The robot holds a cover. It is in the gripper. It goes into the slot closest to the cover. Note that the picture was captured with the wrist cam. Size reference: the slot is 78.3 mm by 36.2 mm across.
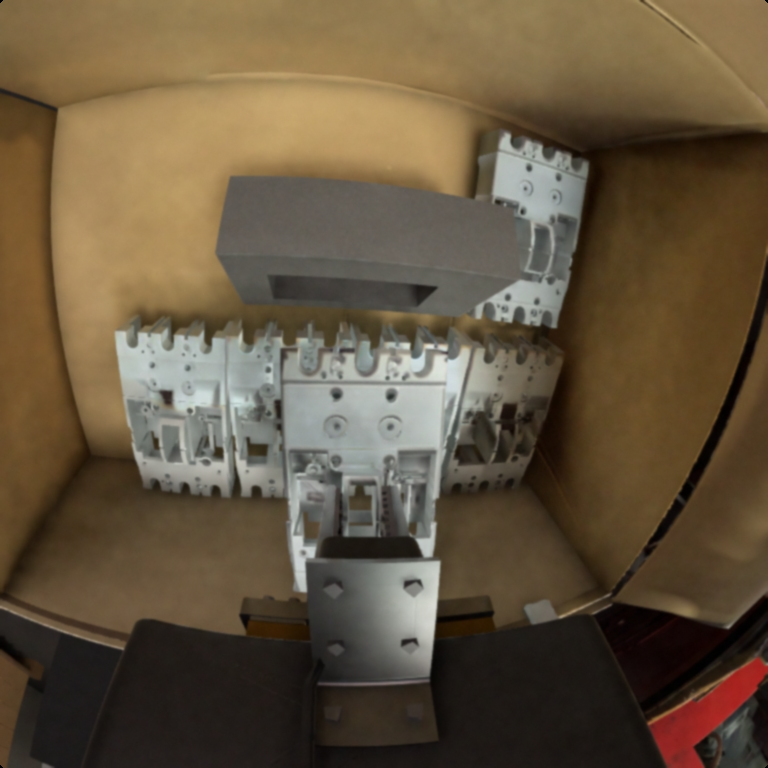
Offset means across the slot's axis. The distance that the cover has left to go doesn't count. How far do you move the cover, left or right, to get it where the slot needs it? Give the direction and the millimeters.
7.3 mm left
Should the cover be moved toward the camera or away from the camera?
toward the camera
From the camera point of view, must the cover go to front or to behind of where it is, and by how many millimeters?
To front, 2.5 mm
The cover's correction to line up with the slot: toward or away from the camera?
Toward
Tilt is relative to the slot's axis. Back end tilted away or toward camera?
away
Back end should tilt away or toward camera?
toward
